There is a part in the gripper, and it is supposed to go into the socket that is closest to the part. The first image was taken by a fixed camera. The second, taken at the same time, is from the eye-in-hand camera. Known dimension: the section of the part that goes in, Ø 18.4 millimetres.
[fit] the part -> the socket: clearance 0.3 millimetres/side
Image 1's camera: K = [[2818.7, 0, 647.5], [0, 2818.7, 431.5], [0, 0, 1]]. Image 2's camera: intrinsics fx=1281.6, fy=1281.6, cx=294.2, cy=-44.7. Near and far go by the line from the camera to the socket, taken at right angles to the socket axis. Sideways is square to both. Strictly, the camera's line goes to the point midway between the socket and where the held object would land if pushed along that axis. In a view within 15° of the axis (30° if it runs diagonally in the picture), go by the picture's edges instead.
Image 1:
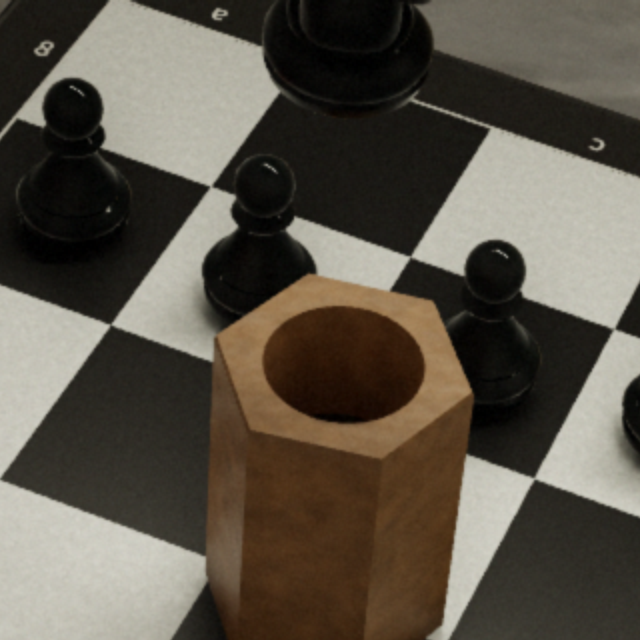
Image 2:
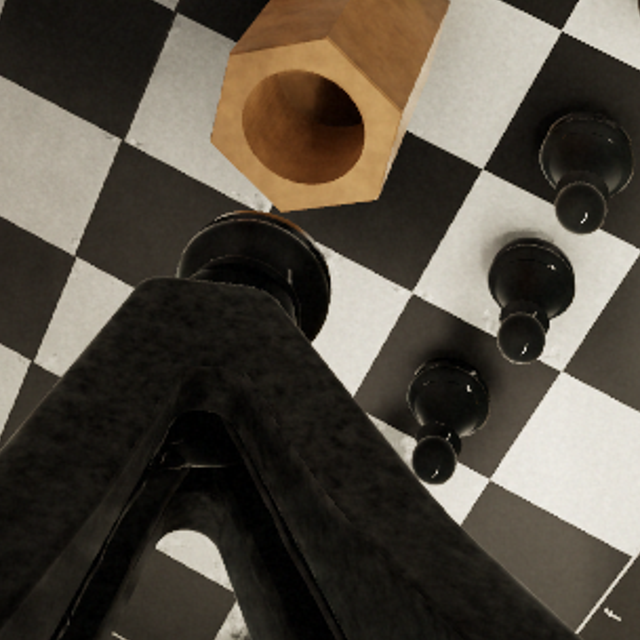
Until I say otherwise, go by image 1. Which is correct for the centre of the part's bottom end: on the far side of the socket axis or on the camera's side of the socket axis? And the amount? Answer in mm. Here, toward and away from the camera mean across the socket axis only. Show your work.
Image 1: leading end at [345, 69], socket at [344, 363]
Image 2: leading end at [262, 270], socket at [302, 128]
Let g be the gap along the axis, d the offset away from image 1's camera, and s the offset to the right in image 1
s ≈ -2.6 mm
In image 1 it looks 31.9 mm out along the axis: 0.69 g + 0.72 d = 31.9
In image 2 it looks 4.2 mm across the axis (right is positive): 0.91 d + 0.4 s = 4.2
Solving: g = 40.2 mm, d = 5.8 mm
Answer: Far side, 5.8 mm
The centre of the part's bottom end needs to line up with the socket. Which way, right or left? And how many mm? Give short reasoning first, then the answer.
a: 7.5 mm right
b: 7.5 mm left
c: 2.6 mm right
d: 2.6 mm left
Leading end at [345, 69], socket at [344, 363]
Gap along the axis ≈ 40.1 mm
Pushed straight in, it lands at [325, 326]
Its miss has a component of 21.9 px left
Scale that way ≈ 8.5 px/mm
Offset = 21.9 / 8.5 = 2.6 mm
Answer: c
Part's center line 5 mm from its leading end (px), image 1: [348, 33]
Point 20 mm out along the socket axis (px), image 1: [354, 241]
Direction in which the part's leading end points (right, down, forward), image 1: [-0.15, 0.68, 0.72]
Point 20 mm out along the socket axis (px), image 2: [264, 195]
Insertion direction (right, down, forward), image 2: [0.27, -0.34, 0.90]
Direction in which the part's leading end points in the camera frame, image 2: [0.26, -0.35, 0.90]
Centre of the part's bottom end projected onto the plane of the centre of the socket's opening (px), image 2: [341, 119]
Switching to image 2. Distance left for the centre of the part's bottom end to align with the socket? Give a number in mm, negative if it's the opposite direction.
4.3
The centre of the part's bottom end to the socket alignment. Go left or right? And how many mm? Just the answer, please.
Left, 4.3 mm
